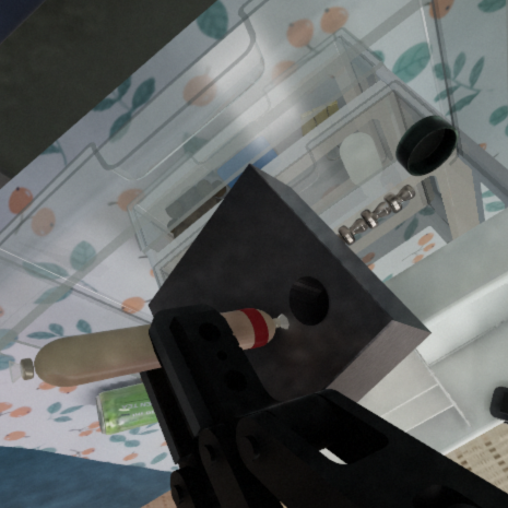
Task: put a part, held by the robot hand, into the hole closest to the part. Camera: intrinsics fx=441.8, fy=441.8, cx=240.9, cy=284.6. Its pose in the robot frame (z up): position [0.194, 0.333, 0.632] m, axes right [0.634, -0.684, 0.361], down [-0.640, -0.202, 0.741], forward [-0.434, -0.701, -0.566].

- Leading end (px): (284, 321)
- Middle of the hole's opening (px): (308, 300)
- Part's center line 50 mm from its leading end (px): (159, 344)
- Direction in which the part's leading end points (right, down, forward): [0.82, -0.09, 0.56]
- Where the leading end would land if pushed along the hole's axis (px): (285, 321)
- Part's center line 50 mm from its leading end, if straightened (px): (178, 296)
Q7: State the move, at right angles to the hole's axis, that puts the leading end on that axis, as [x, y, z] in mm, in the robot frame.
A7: [12.2, 0.0, -0.3]
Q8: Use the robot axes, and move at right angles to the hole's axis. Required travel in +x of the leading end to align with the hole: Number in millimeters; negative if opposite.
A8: 12
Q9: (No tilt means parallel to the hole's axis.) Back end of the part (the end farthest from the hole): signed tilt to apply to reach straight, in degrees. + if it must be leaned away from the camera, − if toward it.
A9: -9°
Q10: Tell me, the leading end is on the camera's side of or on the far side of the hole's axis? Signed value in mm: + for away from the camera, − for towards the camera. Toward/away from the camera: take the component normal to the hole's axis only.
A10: 7
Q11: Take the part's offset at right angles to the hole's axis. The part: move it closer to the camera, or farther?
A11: Closer
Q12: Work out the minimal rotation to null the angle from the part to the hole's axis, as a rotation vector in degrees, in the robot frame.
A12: [-5, 0, -20]
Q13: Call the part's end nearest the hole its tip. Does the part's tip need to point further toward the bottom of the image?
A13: Yes
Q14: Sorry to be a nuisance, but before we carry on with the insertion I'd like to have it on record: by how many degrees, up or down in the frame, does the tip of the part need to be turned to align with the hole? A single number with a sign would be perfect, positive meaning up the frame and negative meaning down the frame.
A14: -19°
